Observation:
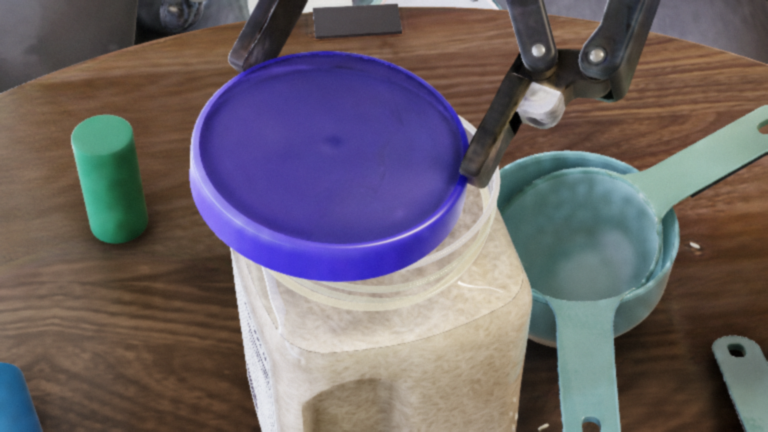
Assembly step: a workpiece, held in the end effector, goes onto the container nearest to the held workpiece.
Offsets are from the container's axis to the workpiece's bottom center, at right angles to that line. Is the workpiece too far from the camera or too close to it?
Too close to the camera, by 9.1 mm.
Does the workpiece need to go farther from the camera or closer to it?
Farther from the camera, by 9.1 mm.
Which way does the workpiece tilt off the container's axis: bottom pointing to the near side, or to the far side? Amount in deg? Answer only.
far side, 2 degrees
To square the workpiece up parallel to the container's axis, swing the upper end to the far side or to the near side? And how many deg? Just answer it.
far side, 2 degrees
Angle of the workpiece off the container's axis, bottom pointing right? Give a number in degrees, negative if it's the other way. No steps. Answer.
-5
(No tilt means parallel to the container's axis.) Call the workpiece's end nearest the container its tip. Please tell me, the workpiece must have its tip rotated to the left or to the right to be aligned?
To the right.
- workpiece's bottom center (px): (329, 174)
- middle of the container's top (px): (374, 175)
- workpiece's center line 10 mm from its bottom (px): (330, 154)
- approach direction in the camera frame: [0.00, 0.69, 0.73]
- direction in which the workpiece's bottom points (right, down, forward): [-0.08, 0.65, 0.75]
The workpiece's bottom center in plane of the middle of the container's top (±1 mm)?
no
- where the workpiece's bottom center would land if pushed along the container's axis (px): (330, 194)
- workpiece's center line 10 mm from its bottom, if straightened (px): (328, 153)
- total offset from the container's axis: 1.83 cm
